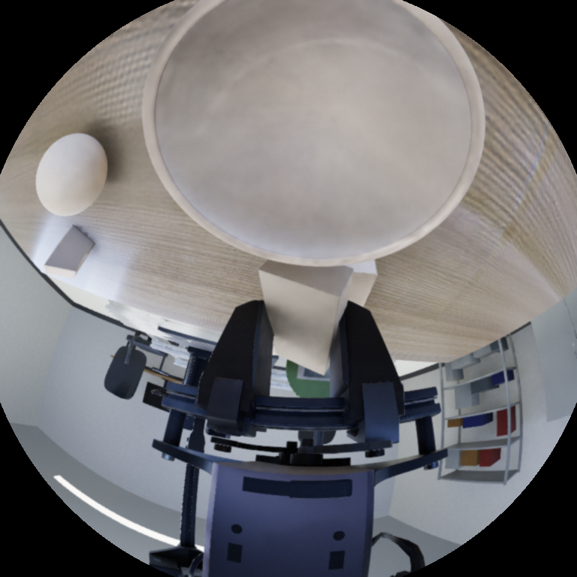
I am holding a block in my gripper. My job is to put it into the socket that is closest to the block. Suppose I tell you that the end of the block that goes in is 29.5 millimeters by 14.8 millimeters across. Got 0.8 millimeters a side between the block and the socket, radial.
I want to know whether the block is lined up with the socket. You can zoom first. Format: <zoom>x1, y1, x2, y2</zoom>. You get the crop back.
<zoom>180, 240, 380, 440</zoom>
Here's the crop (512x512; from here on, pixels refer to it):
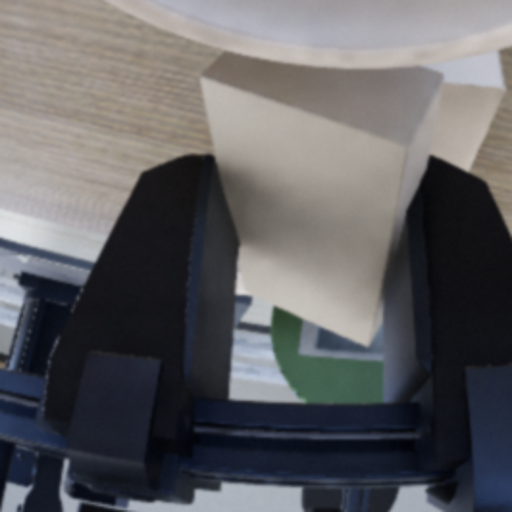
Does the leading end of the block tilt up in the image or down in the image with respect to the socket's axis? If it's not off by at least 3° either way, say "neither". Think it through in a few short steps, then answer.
Leading end at x=321, y=292
50 mm back along its center line: x=321, y=127
If it were straight, that would be at x=315, y=186
The difference has a component of 62.9 px up in the image
At about 6.26 px/mm, that's 62.9 / 6.26 = 10.0 mm
Its tail end leans asin(10.0 / 50) = 12° that way, so its leading end points down in the image
So: down
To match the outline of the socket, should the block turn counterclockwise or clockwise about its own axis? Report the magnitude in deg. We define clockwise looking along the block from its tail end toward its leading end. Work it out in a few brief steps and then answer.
Across its leading end, its midline runs from x=261, y=265 to x=384, y=319
Matched to the socket, that would run from x=253, y=286 to x=389, y=297
So it's rolled about 21° clockwise
So: counterclockwise, 21°
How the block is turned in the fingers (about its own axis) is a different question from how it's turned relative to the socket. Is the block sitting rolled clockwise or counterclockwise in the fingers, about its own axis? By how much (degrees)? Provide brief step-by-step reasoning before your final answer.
Across its leading end, its midline runs from x=261, y=265 to x=384, y=319
Square in the fingers, that would run from x=252, y=290 to x=389, y=292
So it's rolled about 26° clockwise
So: clockwise, 26°
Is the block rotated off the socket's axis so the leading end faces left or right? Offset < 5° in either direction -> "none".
none
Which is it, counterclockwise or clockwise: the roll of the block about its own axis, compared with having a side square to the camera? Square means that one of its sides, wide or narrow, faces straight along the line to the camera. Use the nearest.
clockwise
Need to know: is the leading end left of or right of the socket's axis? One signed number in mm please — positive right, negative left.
-13.7
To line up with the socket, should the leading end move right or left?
right
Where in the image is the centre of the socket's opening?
x=372, y=324
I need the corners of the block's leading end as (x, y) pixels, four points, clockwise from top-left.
x=278, y=241, x=397, y=291, x=369, y=348, x=244, y=291
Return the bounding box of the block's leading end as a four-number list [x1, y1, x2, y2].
[244, 241, 397, 348]
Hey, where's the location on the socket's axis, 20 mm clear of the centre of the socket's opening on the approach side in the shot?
x=378, y=306
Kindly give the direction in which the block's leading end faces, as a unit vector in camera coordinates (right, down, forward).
[0.06, 0.71, 0.70]
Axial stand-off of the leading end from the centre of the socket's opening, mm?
Can't tell exactly from nearly end-on: probably 21 to 38 mm. A side view would settle it.
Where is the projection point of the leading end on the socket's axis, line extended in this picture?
x=384, y=287
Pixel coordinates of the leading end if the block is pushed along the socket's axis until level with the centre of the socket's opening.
x=322, y=327
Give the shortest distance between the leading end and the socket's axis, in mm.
13.7 mm
